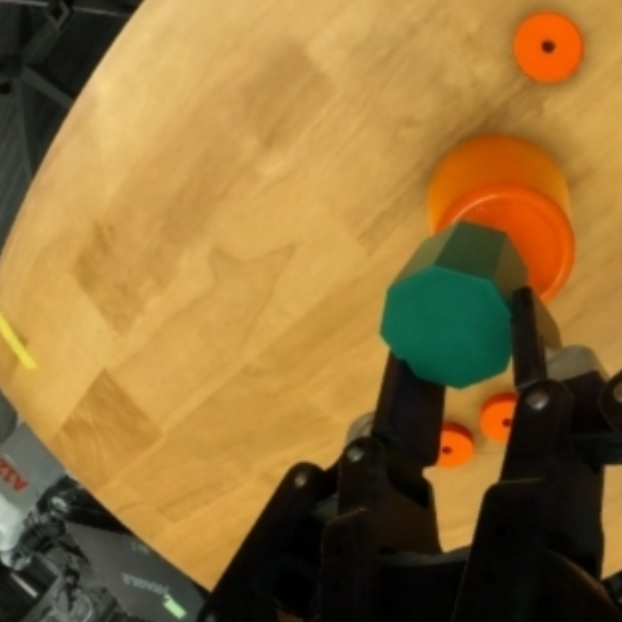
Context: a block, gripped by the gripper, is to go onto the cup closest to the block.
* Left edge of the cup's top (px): (436, 258)
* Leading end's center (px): (471, 274)
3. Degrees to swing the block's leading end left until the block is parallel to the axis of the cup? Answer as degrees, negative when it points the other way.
8.1
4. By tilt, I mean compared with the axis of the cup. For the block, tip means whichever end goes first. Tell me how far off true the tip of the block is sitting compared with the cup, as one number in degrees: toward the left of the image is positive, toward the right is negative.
-8.1°
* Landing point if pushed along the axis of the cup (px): (472, 252)
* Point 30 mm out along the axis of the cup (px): (507, 288)
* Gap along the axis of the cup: 22.9 mm
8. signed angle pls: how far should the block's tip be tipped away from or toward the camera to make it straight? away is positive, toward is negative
+2.2°
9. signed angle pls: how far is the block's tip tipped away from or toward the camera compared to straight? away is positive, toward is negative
-2.2°
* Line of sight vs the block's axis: 26.5 deg
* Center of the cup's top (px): (504, 257)
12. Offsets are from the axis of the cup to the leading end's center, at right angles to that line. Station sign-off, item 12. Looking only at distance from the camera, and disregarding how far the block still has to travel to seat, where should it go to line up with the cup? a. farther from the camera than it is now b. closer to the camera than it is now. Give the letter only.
a
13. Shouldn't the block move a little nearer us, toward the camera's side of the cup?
No
